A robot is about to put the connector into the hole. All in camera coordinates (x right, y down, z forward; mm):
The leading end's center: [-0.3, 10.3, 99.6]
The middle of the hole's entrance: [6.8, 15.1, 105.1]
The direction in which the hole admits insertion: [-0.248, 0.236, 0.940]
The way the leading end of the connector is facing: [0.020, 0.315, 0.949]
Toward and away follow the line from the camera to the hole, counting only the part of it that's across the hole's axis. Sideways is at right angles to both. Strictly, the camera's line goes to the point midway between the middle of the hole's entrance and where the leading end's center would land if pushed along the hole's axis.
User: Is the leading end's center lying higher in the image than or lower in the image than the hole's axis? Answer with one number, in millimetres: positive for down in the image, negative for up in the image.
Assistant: -6.4

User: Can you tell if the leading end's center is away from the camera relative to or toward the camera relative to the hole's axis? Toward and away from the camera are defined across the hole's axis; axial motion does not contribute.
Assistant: toward

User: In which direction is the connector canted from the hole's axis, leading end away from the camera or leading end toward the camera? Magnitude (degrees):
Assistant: away, 12°

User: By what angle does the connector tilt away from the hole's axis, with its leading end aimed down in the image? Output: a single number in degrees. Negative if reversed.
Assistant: 10
